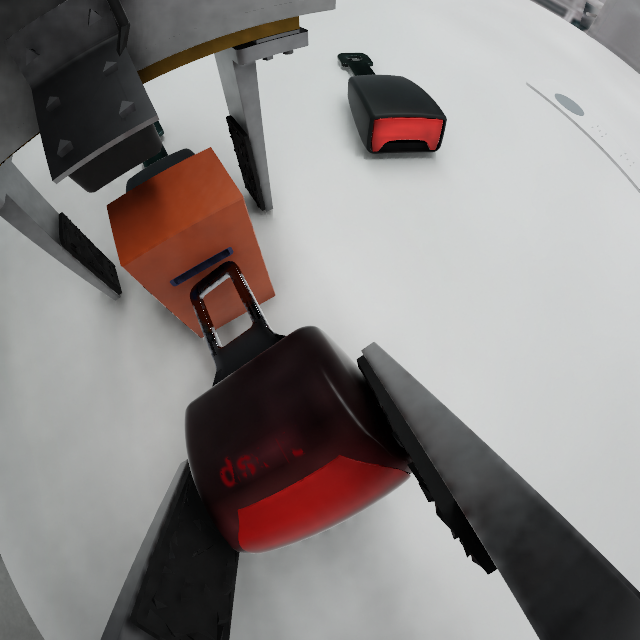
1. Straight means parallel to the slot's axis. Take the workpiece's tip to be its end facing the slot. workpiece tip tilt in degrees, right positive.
2
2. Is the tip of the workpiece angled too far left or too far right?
Too far right
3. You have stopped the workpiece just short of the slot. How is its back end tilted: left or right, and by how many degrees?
Left, 2°
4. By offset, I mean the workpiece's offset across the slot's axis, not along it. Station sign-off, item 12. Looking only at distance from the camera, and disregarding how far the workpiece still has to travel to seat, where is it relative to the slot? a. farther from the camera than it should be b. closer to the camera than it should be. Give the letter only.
a
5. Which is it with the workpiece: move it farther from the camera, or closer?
Move it closer to the camera, 4.5 mm.
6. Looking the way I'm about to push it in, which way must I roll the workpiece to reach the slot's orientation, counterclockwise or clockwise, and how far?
Clockwise, 13°.
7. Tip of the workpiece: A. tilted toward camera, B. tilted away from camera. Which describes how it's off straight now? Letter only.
B
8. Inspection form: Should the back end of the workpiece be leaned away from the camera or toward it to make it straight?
The back end should be leaned 9° away from the camera.
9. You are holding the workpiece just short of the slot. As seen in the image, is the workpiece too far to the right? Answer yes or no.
Yes
